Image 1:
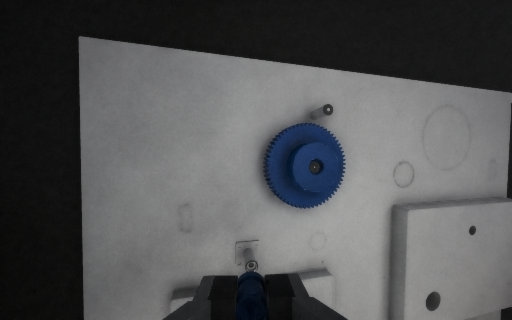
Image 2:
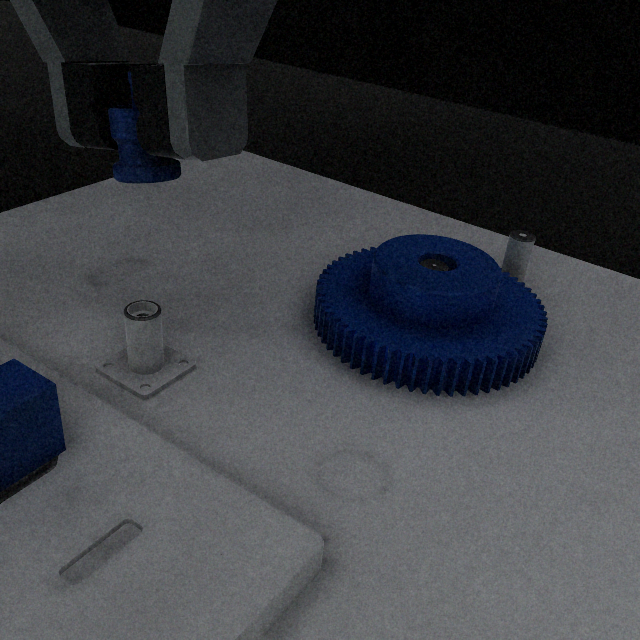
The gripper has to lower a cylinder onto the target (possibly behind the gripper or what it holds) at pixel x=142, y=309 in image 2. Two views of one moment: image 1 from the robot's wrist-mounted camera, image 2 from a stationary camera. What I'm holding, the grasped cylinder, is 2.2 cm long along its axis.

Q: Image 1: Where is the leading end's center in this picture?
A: [250, 286]

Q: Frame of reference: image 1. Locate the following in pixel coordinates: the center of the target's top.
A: [251, 267]

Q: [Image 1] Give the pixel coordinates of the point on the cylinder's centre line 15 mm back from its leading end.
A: [251, 312]

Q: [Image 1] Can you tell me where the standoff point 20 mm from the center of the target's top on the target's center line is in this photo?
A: [259, 291]

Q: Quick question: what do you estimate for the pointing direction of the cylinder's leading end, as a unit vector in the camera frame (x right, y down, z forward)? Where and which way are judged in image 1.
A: [-0.04, 0.06, 1.00]

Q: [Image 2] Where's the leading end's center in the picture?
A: [148, 178]

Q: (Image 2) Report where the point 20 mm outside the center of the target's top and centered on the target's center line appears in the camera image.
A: [137, 228]

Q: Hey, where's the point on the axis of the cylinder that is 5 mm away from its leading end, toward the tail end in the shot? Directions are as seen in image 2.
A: [145, 154]

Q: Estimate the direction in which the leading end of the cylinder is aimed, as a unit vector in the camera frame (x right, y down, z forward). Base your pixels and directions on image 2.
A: [0.01, 0.93, 0.38]

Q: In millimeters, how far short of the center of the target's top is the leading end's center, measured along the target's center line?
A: 27.2 mm

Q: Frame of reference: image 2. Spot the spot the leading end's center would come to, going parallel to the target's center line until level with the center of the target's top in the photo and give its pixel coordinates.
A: [154, 285]

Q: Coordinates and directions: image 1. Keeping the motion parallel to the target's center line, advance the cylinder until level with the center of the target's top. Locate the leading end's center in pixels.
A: [242, 254]

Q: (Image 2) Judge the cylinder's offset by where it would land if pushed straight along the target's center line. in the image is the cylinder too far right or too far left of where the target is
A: too far right

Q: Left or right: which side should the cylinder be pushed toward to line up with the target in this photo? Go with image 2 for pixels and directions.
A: left

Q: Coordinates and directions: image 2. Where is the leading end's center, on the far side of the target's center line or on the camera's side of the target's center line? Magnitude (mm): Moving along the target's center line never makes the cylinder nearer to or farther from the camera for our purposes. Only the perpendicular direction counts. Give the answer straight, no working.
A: Far side, 10.4 mm

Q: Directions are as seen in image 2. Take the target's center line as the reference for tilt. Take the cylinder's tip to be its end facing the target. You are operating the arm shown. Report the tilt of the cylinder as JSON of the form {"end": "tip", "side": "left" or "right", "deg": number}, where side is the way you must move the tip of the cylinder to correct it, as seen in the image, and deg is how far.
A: {"end": "tip", "side": "left", "deg": 2.9}

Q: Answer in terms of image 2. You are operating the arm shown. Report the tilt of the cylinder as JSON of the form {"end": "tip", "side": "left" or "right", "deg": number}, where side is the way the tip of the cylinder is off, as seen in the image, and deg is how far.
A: {"end": "tip", "side": "right", "deg": 2.9}

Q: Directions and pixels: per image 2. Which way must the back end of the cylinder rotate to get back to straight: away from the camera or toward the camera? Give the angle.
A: Toward the camera, 11.0°

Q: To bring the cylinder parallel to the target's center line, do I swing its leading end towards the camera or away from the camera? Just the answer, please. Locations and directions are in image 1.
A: Towards

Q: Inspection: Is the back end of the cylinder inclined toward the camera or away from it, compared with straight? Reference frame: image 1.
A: The back end is inclined 7.7° toward the camera.
